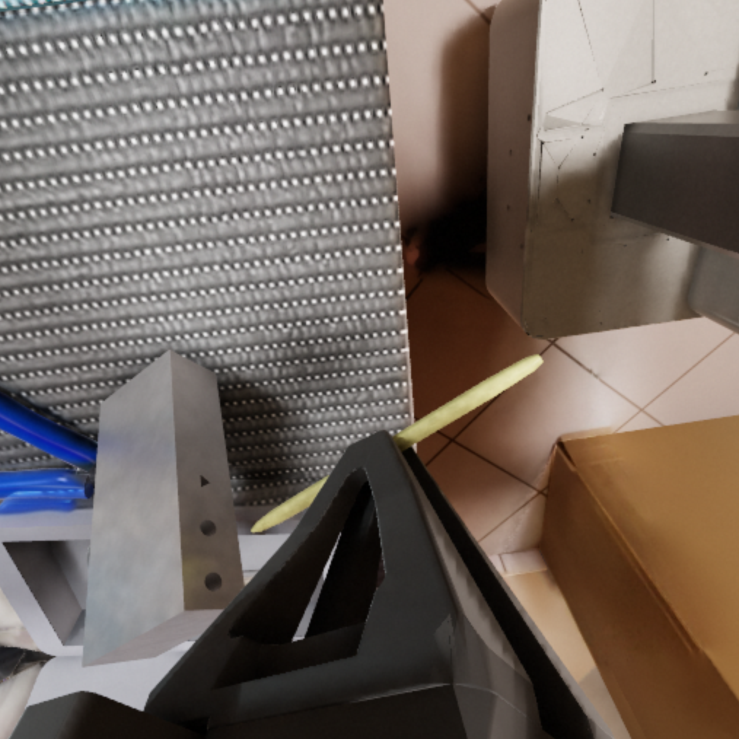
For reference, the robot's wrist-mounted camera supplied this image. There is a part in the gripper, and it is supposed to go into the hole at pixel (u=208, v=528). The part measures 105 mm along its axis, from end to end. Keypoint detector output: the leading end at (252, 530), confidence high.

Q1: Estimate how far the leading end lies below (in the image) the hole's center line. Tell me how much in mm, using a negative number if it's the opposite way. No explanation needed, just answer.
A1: 8
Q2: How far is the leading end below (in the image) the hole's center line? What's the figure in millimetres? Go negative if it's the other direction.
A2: 8
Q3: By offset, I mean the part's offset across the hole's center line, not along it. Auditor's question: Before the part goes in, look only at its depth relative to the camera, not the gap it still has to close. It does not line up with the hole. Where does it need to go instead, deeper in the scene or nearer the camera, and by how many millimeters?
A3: Nearer the camera, 3 mm
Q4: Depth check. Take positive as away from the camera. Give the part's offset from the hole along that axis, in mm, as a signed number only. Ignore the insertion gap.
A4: +3
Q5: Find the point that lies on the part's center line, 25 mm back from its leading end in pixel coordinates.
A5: (310, 495)
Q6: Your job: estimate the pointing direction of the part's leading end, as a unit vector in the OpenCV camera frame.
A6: [-0.80, 0.54, 0.25]
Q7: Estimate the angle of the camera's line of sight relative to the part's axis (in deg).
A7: 53 degrees
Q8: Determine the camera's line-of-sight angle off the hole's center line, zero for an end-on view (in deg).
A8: 49 degrees
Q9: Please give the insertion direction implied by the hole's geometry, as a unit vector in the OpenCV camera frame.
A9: [-0.81, 0.53, 0.26]
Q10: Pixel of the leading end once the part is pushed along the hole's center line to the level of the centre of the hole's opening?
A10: (224, 547)
